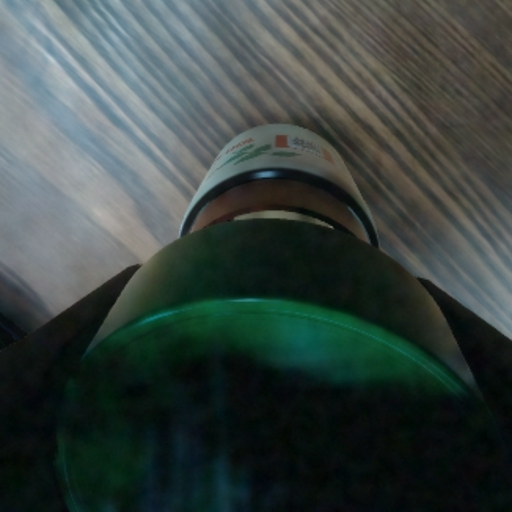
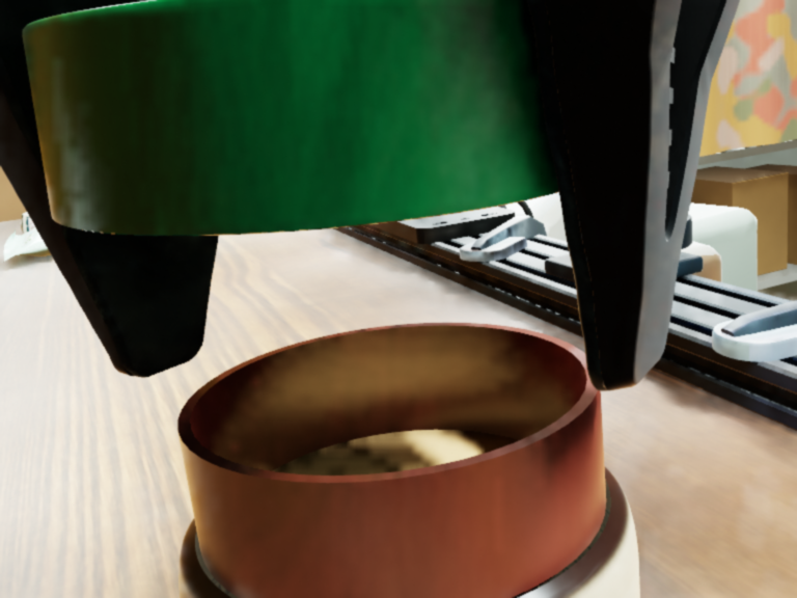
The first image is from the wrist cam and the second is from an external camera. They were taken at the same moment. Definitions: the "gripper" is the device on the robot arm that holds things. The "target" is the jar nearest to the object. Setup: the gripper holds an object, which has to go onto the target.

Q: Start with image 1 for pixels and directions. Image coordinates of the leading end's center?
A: [274, 375]
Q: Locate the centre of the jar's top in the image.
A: [275, 304]
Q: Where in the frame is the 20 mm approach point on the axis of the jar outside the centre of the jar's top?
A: [274, 363]
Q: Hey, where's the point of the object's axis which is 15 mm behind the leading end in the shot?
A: [269, 456]
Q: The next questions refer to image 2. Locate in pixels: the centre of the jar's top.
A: [387, 383]
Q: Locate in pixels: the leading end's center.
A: [335, 181]
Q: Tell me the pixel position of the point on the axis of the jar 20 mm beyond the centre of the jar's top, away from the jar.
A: [371, 246]
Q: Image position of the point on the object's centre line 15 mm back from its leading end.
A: [323, 58]
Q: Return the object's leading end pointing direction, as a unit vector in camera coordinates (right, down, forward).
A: [0.08, 0.96, 0.26]
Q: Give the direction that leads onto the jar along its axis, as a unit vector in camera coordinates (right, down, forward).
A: [0.11, 0.96, 0.26]
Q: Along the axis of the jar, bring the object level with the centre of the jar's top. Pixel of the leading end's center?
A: [363, 403]
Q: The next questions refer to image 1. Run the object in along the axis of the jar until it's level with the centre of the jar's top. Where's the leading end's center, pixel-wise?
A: [276, 280]
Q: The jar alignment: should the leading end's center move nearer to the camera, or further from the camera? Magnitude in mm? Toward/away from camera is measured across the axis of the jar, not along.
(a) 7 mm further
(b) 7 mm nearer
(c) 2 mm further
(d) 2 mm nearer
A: a
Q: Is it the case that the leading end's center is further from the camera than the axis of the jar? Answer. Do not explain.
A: no
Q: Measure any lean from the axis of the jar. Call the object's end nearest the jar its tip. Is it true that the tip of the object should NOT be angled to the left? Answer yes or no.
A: no
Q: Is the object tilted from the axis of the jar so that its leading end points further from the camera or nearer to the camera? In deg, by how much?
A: nearer, 1°
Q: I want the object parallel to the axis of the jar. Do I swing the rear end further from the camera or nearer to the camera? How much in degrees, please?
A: nearer, 1°
